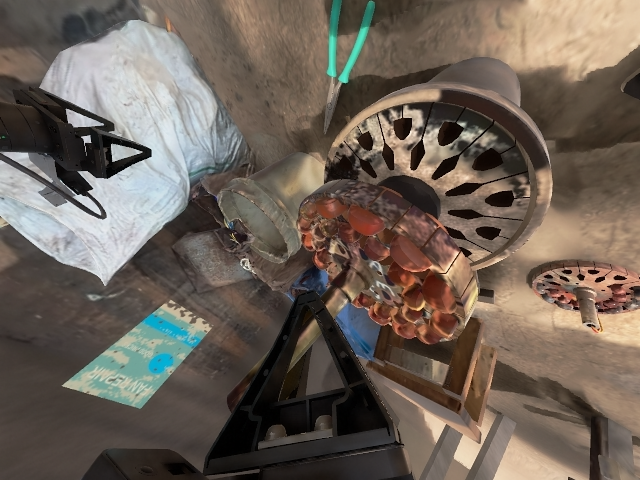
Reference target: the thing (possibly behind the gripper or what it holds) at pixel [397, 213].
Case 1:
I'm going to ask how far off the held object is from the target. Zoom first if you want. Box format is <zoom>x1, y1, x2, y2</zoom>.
<zoom>280, 110, 540, 370</zoom>
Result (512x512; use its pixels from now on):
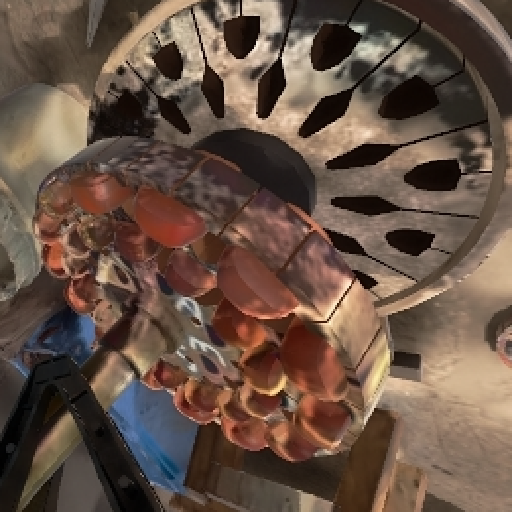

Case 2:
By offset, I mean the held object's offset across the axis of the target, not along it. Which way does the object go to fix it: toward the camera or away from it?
Toward the camera, 11 mm.

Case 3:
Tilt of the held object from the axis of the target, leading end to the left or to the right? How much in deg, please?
right, 9.1°

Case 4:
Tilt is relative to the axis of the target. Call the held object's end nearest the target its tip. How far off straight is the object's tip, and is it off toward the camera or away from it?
7.6°, toward the camera

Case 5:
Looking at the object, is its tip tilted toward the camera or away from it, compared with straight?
toward
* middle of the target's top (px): (231,203)
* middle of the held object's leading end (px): (190,280)
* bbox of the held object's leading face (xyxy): [78, 136, 379, 397]
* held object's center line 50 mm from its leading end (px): (107,372)
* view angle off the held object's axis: 59.5°
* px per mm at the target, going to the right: 2.4
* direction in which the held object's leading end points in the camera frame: [0.69, -0.62, 0.36]
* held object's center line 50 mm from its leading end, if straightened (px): (129,382)
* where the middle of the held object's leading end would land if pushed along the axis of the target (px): (226,222)
